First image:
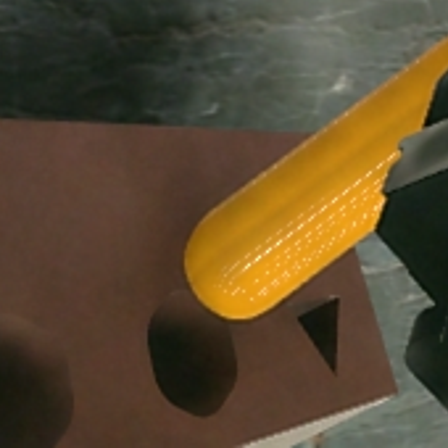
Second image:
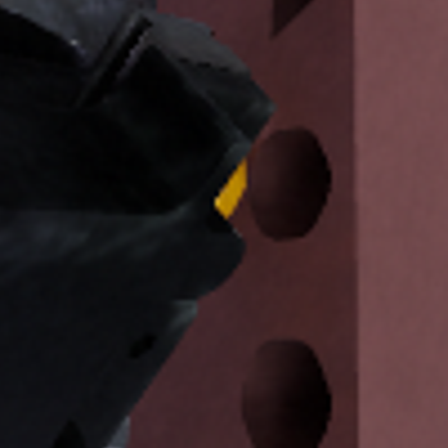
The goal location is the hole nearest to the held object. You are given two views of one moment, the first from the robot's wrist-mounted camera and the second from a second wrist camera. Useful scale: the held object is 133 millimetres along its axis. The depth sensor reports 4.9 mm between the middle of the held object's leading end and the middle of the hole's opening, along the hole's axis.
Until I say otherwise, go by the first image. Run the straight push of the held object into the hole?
No. Tilt the held object's back end 9.4° toward the bottom of the picture and 17.8° toward the viewer, pivoting on its leading end. Shift the held object 8 mm toward the bottom of the picture. Then slide it straight in.
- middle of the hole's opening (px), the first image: (194, 352)
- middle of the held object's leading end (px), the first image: (200, 288)
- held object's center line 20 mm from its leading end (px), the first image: (312, 204)
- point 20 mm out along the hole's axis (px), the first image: (300, 296)
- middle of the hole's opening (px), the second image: (287, 183)
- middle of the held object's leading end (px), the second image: (232, 193)
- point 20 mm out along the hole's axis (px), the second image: (197, 164)
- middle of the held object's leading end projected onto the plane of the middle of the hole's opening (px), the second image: (253, 197)
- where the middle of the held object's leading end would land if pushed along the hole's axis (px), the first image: (175, 302)

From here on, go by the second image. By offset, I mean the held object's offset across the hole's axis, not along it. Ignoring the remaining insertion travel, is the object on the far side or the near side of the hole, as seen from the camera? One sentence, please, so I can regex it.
It is on the far side.

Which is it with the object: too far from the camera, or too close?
Too far from the camera, 7 mm.

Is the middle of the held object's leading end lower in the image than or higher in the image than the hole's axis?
lower

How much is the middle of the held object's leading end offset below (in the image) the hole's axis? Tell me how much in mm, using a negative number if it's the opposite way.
3
